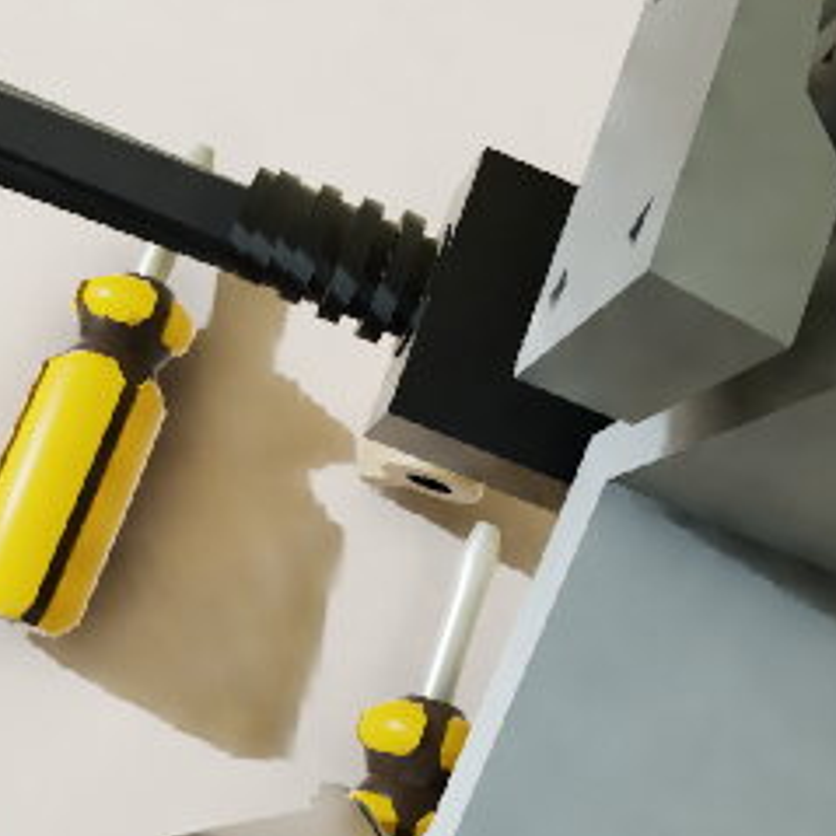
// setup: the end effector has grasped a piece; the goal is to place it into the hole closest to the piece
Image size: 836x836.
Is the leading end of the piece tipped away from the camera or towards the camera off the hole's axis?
away
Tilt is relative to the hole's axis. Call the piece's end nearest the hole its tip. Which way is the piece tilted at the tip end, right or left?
Left
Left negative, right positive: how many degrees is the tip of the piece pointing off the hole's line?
-2.1°
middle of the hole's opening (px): (428, 483)
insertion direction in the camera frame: [0.33, -0.91, 0.23]
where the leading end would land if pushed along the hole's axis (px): (494, 509)
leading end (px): (487, 527)
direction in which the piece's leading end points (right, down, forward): [0.29, -0.89, 0.34]
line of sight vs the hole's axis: 78.1°
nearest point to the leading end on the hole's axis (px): (422, 501)
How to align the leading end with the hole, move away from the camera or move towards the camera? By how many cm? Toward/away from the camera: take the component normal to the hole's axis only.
Can't tell exactly from this view: probably between 0.50 cm towards and 0.50 cm away. A closer look or another angle would help.
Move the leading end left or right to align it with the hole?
left
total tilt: 6.9°
